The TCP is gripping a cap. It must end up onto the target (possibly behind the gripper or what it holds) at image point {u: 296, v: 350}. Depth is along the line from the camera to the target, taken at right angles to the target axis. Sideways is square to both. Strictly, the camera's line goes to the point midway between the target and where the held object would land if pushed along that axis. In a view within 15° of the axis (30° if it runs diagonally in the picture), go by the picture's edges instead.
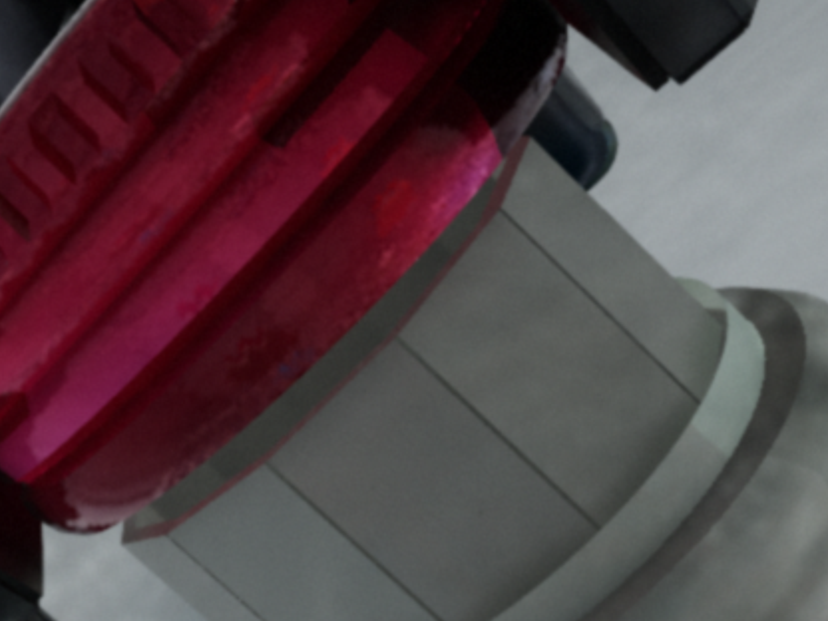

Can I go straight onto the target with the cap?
No. Move the cap 1 mm toward the bottom of the picture and 4 mm to the far side. Then push it straight on.
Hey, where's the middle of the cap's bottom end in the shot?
[288, 315]
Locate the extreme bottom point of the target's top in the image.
[118, 532]
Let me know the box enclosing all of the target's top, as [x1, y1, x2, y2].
[120, 134, 529, 544]
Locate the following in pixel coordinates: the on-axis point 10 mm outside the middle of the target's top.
[183, 245]
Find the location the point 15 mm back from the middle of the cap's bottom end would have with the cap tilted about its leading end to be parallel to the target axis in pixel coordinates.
[105, 145]
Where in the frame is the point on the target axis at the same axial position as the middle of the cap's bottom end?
[267, 322]
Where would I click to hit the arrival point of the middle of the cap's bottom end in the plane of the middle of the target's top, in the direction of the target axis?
[319, 344]
